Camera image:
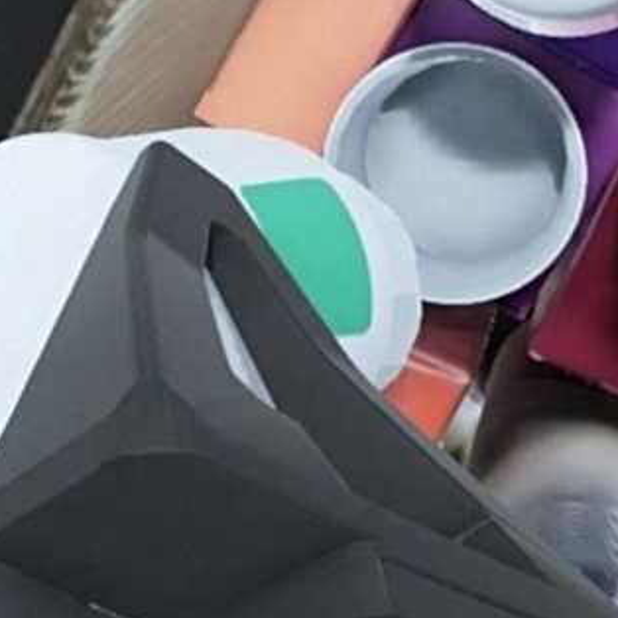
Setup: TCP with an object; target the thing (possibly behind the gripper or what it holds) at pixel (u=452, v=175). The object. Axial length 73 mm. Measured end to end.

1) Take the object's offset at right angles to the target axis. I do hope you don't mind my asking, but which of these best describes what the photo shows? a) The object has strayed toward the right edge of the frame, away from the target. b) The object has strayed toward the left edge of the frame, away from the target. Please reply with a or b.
b
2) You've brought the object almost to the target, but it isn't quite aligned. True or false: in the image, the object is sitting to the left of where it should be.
True
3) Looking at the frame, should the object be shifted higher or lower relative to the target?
Higher
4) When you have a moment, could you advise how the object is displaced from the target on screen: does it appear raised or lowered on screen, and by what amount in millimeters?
Lowered, 16.5 mm
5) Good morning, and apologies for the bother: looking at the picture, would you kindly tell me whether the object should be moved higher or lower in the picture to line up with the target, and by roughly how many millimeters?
Higher, by 16.5 mm
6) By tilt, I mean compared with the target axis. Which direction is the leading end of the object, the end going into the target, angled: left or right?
right
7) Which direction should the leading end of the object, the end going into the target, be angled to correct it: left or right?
left
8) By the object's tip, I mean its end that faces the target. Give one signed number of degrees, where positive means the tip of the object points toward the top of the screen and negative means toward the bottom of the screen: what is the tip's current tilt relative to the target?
-11
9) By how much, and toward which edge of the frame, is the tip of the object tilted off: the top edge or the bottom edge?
11° toward the bottom edge
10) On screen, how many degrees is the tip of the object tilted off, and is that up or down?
11°, down
